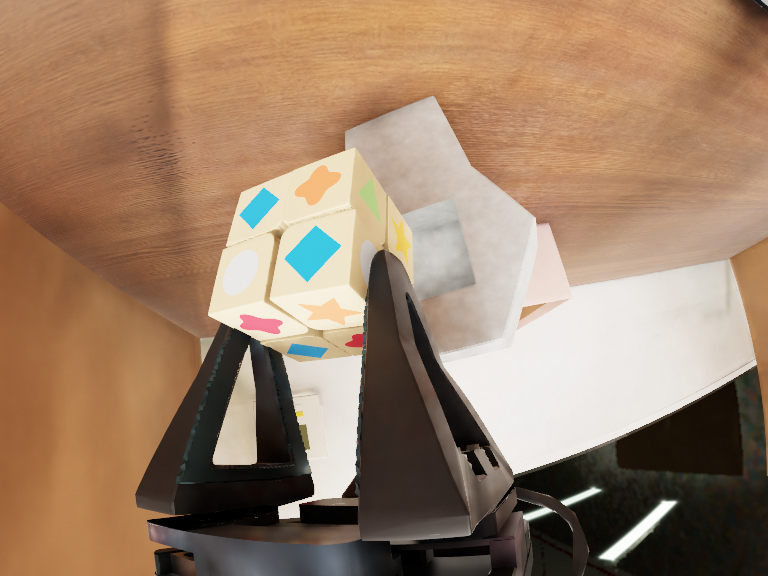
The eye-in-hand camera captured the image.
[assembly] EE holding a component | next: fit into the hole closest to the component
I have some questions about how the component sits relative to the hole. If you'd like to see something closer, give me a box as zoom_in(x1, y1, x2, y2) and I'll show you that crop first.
zoom_in(160, 156, 580, 576)
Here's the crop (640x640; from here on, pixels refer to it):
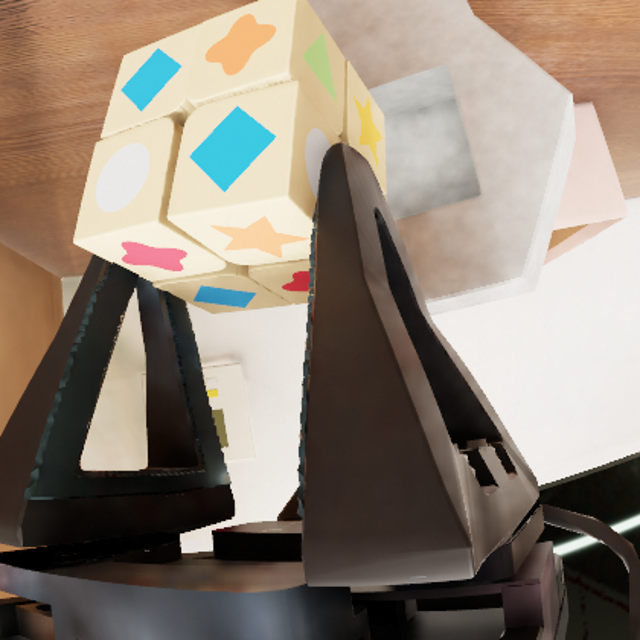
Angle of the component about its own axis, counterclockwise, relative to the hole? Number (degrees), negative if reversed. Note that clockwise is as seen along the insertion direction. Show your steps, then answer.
Across its leading end, its midline runs from (220,230) to (387,197)
Matched to the hole, that would run from (219,237) to (387,189)
So it's rolled about 5° clockwise
Answer: -5
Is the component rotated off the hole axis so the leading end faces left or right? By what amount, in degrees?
1° right
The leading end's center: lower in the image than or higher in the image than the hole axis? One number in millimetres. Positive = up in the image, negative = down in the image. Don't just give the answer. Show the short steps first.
Leading end at (298,214), hole at (396,147)
Gap along the axis ≈ 60.2 mm
Pushed straight in, it lands at (376,249)
Its miss has a component of 99.9 px down in the image
Scale that way ≈ 2.72 px/mm
Offset = 99.9 / 2.72 = 36.7 mm
Answer: -36.7
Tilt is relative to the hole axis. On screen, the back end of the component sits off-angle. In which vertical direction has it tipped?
Up
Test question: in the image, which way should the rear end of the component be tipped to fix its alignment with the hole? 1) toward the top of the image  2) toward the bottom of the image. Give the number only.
2
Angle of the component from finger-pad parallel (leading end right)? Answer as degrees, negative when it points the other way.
-1
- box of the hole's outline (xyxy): [320, 63, 482, 234]
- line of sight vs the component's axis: 38°
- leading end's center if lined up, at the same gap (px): (327,80)
